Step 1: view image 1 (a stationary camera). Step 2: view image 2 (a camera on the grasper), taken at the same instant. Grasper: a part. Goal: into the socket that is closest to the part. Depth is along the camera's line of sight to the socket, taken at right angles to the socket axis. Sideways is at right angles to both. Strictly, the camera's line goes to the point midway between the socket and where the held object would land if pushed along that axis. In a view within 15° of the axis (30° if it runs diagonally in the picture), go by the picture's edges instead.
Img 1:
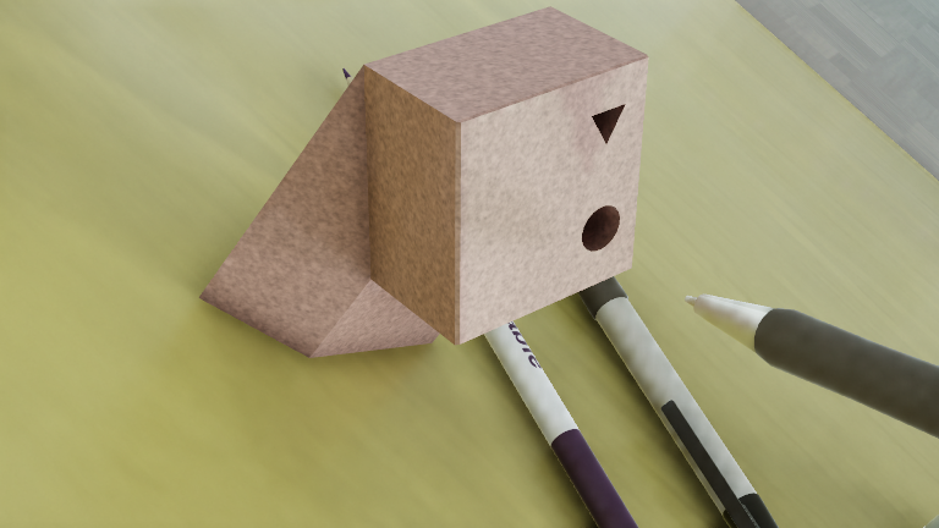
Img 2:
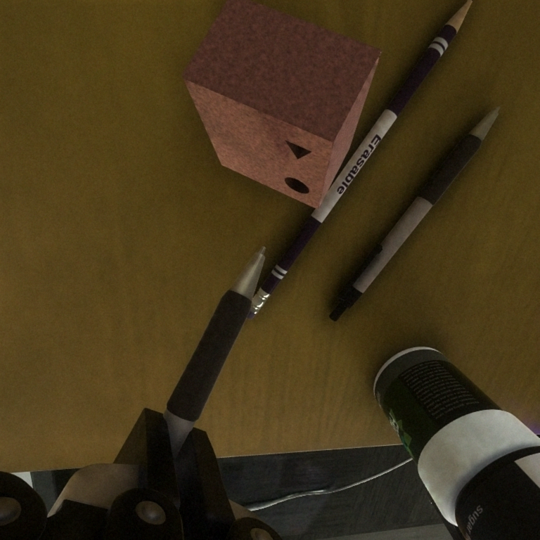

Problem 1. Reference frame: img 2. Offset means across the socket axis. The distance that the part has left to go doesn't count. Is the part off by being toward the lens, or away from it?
Away from the lens, 2.7 mm.

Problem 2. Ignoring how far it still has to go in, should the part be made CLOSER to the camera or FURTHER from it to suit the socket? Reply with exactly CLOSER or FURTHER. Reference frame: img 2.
CLOSER

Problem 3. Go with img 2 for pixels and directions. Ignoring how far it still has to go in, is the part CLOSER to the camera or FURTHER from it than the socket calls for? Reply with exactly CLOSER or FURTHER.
FURTHER

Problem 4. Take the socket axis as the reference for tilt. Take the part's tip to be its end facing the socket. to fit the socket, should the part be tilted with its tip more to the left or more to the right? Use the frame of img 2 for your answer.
right

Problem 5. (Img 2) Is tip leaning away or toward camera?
away
